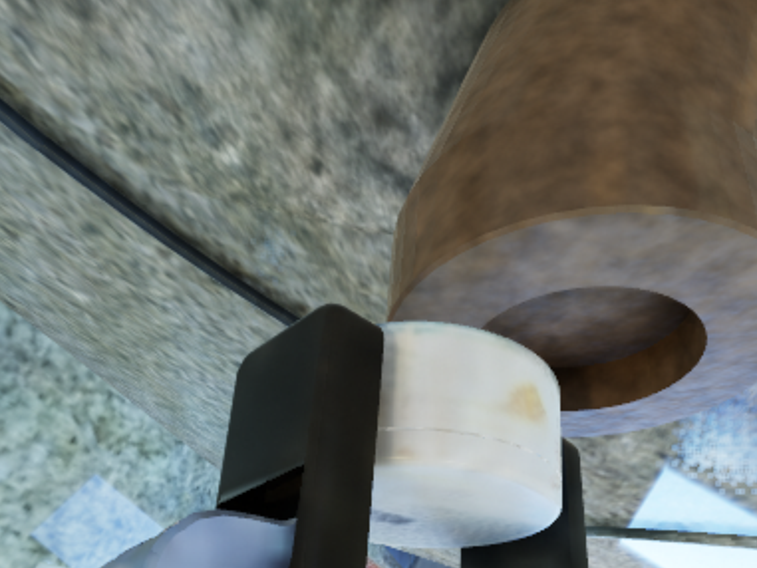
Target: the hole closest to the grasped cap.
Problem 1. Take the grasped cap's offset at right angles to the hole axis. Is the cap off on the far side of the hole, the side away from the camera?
No
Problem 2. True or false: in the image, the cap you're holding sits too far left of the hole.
True
